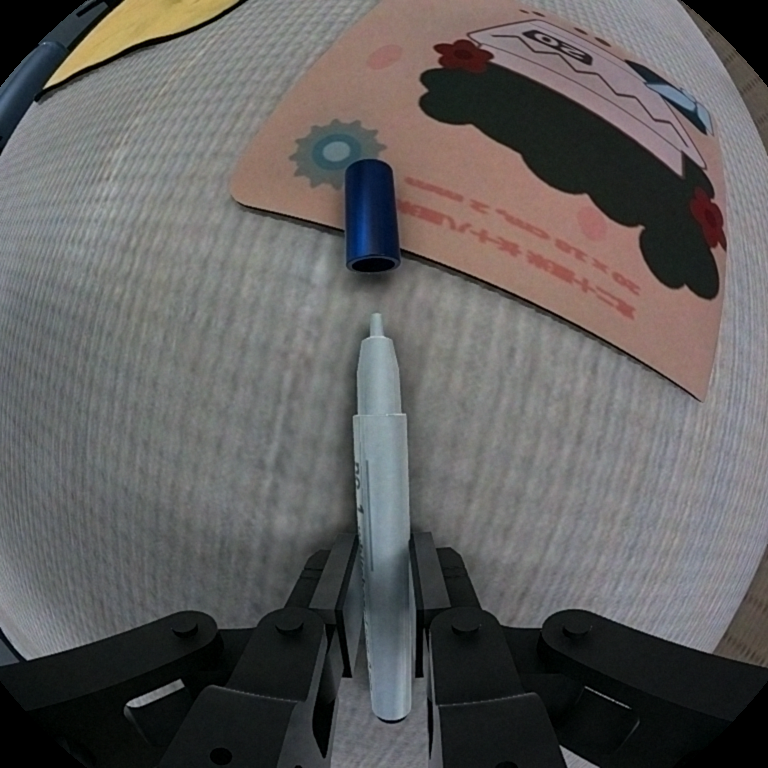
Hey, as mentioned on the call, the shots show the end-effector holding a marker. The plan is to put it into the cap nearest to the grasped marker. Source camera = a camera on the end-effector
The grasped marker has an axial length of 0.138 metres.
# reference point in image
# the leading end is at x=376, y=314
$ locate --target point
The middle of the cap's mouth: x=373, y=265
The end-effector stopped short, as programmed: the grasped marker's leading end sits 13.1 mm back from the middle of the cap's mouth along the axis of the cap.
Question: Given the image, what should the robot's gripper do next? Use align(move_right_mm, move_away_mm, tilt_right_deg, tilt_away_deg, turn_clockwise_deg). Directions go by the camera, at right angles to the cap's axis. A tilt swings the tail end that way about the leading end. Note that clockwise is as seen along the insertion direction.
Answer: align(-0.1, -2.3, 1, 5, 0)

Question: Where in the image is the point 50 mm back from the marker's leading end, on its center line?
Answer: x=382, y=503

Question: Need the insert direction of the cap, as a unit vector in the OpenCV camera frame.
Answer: [-0.05, -1.00, -0.01]

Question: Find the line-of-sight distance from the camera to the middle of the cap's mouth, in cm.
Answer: 9.1 cm

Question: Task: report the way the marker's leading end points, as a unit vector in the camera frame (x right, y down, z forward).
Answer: [-0.04, -1.00, 0.07]

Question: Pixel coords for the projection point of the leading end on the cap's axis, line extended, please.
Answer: x=375, y=313

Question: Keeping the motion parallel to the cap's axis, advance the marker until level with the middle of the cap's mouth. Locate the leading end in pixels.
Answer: x=373, y=268

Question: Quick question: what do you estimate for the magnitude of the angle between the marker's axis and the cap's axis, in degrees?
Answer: 5°
